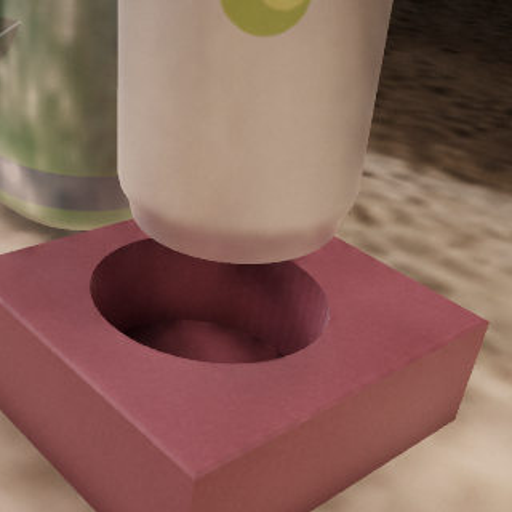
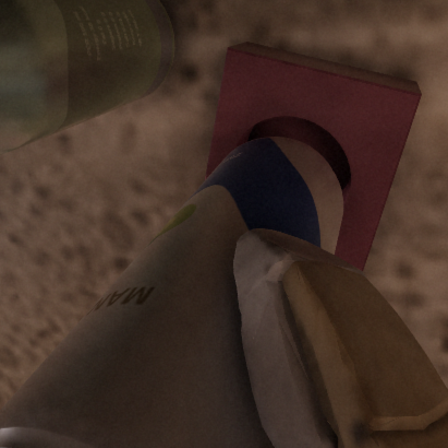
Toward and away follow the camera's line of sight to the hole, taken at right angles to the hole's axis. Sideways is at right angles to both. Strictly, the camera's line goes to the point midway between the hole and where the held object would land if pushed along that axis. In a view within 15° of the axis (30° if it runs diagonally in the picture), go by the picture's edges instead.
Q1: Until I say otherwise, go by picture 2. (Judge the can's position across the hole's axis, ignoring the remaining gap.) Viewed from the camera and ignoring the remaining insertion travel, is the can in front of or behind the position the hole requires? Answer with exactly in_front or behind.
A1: in_front

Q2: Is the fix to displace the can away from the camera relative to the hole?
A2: Yes

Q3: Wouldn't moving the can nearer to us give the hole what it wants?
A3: No

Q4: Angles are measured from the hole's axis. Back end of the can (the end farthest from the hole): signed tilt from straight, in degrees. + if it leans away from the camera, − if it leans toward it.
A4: 4°
